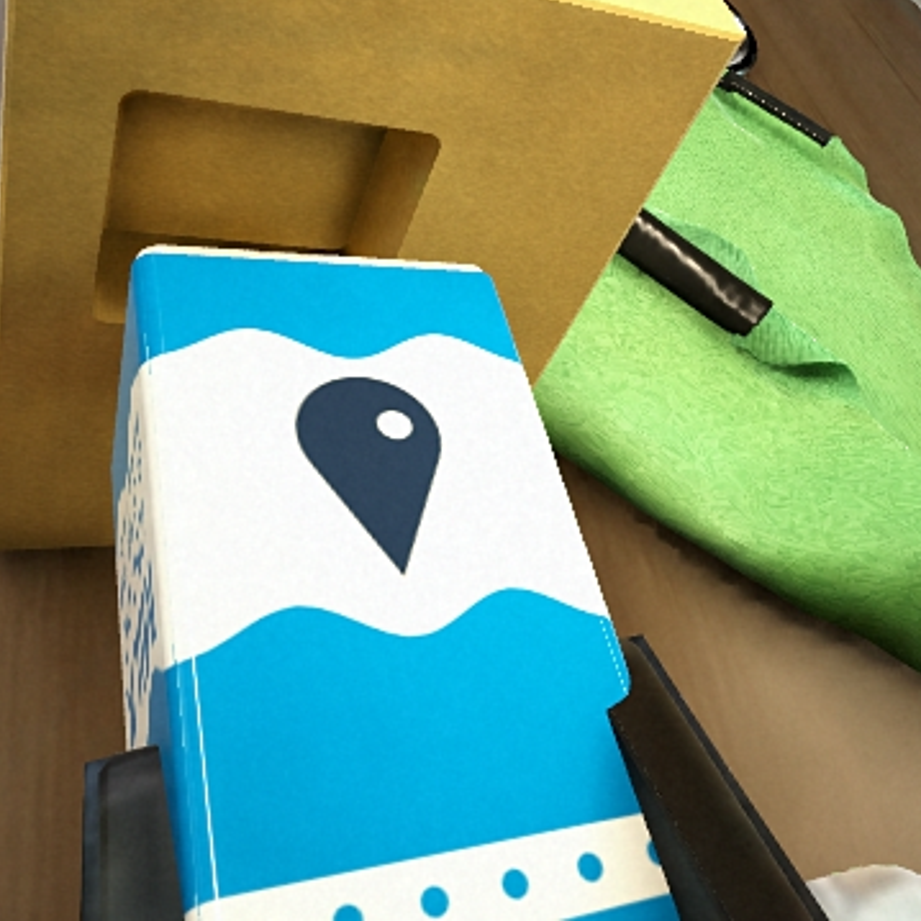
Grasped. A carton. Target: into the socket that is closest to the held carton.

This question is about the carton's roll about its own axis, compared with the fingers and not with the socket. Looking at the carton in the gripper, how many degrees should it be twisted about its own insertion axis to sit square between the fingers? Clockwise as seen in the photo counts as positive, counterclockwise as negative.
-10°
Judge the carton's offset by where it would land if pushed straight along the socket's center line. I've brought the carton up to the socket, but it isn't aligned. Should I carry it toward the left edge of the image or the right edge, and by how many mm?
The left edge, 0.7 mm
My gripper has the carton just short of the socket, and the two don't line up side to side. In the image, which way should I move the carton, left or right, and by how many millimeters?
Left, 0.7 mm
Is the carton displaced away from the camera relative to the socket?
No
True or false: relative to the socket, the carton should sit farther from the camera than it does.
True
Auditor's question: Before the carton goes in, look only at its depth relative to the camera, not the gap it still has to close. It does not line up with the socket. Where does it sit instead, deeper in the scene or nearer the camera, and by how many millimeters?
Nearer the camera, 1.6 mm
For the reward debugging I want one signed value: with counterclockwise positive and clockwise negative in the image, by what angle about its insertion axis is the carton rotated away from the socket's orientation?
3°
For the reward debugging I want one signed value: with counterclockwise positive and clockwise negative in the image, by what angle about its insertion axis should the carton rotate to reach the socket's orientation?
-3°
